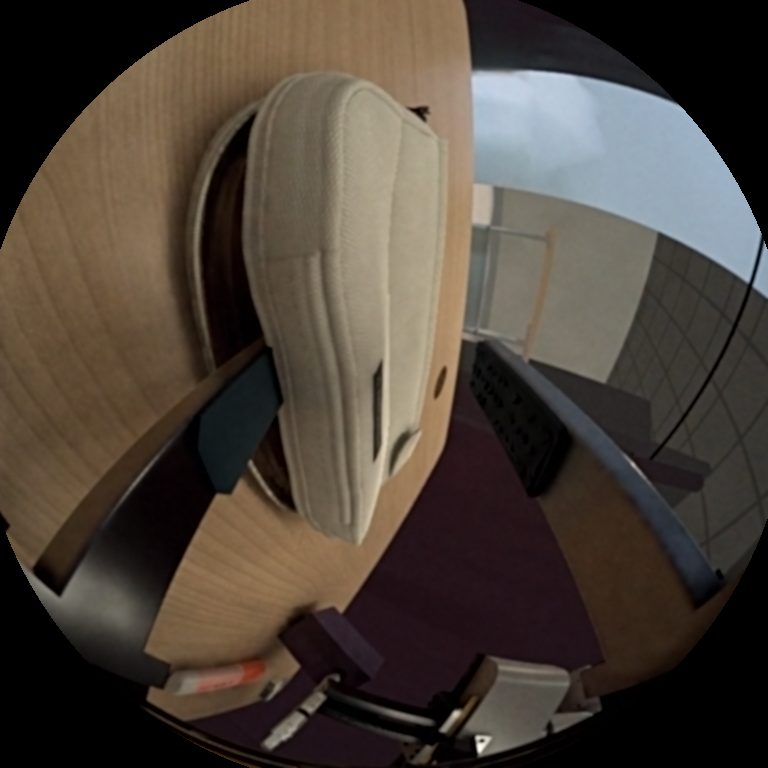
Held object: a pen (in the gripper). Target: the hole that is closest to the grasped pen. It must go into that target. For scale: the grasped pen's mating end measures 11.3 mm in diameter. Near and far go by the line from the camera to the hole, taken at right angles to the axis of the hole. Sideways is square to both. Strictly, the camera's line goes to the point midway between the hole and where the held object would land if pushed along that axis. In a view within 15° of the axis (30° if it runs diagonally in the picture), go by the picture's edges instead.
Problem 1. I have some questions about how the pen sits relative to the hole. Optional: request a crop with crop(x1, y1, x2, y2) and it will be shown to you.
crop(280, 630, 380, 730)
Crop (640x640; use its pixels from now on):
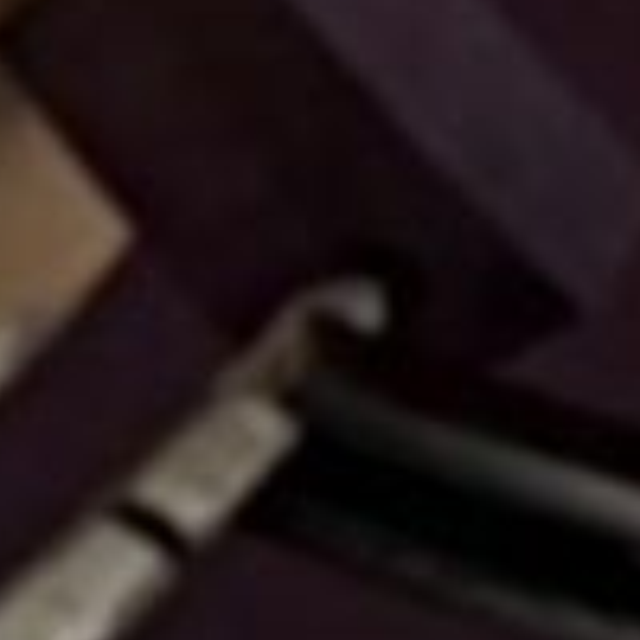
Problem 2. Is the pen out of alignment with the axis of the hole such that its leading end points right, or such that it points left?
left
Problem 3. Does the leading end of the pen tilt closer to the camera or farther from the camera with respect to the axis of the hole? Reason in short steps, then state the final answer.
If it were straight, the pen would be seen about 29° from end-on
It's seen about 24° from end-on
Its back end leans 29 - 24 = 5° closer to the camera, so its leading end points farther from the camera
Final answer: farther
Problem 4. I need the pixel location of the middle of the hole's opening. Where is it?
(375, 283)
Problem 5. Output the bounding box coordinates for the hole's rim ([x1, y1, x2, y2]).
[331, 246, 420, 319]
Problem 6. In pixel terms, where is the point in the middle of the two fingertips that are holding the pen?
(255, 405)
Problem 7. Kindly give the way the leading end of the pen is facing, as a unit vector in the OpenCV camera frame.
[0.08, 0.64, 0.77]
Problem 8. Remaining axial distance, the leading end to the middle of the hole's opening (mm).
1.9 mm
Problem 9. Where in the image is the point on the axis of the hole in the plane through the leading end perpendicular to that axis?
(371, 287)
